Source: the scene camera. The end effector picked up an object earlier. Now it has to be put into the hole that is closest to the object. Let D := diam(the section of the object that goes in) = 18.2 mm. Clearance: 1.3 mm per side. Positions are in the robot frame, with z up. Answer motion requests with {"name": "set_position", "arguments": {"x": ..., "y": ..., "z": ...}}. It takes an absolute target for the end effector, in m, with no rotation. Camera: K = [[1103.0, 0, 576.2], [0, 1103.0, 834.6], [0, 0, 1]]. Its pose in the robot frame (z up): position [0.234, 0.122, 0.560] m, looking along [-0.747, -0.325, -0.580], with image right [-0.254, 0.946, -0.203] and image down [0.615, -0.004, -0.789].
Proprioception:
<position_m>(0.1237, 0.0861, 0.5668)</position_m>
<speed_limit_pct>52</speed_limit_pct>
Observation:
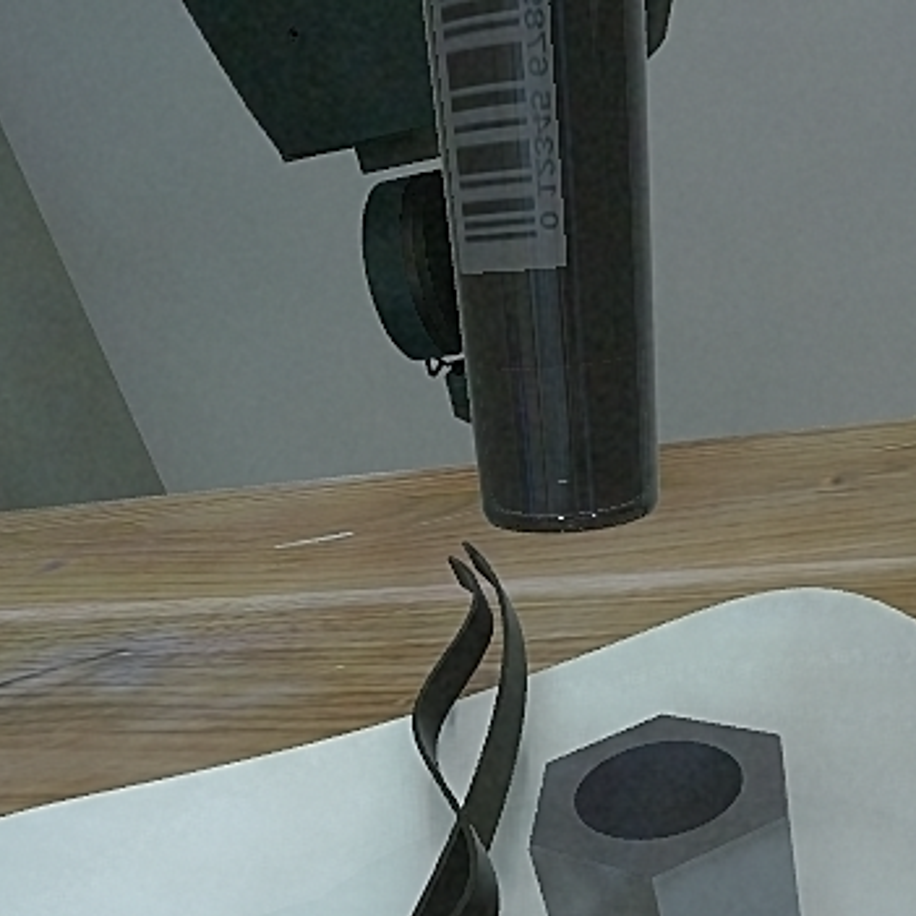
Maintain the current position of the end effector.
{"name": "set_position", "arguments": {"x": 0.1237, "y": 0.0861, "z": 0.5668}}

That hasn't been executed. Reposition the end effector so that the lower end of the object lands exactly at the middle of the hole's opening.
{"name": "set_position", "arguments": {"x": 0.1207, "y": 0.0885, "z": 0.5303}}
